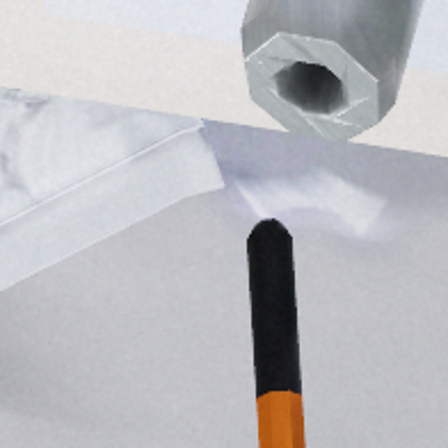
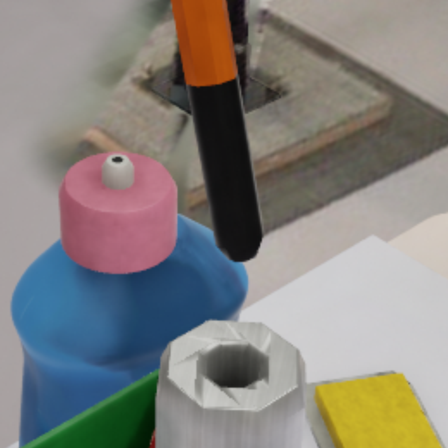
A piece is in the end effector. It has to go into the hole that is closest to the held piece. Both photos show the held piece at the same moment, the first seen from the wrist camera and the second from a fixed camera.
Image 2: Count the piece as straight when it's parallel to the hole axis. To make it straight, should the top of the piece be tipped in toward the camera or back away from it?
It should be tipped 15 degrees in toward the camera.
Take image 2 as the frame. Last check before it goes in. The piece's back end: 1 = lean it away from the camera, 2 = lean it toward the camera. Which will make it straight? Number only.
2
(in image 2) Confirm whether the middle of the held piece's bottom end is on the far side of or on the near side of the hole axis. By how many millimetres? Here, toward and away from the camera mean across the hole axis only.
0.7 mm to the near side
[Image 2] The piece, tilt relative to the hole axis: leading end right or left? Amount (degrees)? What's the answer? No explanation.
12 degrees right
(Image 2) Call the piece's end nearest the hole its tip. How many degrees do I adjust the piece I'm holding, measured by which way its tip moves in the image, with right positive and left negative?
-12°
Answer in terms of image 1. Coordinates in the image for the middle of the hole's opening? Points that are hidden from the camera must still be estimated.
(312, 91)
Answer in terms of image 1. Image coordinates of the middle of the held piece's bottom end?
(268, 225)
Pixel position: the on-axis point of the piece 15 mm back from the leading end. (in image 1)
(274, 320)
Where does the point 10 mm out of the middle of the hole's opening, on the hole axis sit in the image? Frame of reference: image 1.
(294, 153)
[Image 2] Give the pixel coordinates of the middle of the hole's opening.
(233, 362)
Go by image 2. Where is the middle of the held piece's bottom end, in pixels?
(243, 257)
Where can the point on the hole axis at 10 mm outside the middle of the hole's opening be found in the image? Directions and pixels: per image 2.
(236, 315)
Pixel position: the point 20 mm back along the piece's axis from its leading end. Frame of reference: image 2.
(221, 130)
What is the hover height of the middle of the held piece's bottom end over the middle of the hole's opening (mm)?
22.0
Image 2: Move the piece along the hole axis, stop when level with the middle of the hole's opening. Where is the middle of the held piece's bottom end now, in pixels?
(236, 365)
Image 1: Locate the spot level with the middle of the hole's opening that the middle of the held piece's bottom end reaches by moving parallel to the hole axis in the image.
(306, 90)
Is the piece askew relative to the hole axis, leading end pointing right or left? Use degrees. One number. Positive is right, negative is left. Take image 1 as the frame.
-19
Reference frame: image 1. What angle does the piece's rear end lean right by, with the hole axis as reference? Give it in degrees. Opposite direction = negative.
+19
